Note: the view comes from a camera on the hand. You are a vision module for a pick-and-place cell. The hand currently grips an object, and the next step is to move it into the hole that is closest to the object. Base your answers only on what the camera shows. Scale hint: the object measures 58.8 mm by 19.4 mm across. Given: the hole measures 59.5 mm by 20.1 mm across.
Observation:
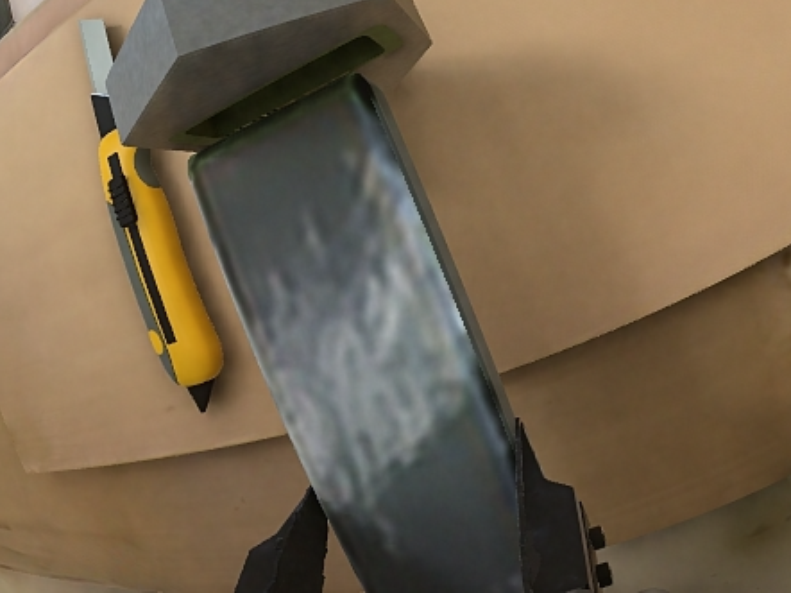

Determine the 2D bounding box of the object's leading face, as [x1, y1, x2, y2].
[183, 67, 374, 160]

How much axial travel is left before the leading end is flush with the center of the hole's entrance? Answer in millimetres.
5.6 mm

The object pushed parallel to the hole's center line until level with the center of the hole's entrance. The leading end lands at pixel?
x=271, y=101

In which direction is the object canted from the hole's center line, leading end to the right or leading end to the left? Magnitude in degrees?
0°

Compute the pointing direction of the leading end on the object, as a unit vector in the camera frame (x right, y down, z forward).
[-0.37, -0.92, 0.16]

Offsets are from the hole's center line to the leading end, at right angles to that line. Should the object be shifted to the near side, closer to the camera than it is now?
Yes

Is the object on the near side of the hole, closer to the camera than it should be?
No

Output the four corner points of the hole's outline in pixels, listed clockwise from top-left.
x=181, y=133, x=364, y=33, x=387, y=51, x=219, y=138

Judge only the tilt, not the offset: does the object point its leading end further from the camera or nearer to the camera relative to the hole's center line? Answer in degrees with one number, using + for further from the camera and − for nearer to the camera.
0

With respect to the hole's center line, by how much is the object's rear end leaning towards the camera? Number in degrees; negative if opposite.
0

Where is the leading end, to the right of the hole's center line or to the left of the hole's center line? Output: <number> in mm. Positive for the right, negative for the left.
-4.0

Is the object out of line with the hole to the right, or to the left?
left

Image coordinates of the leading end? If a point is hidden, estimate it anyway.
x=277, y=118

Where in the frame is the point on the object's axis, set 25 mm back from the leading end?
x=309, y=201
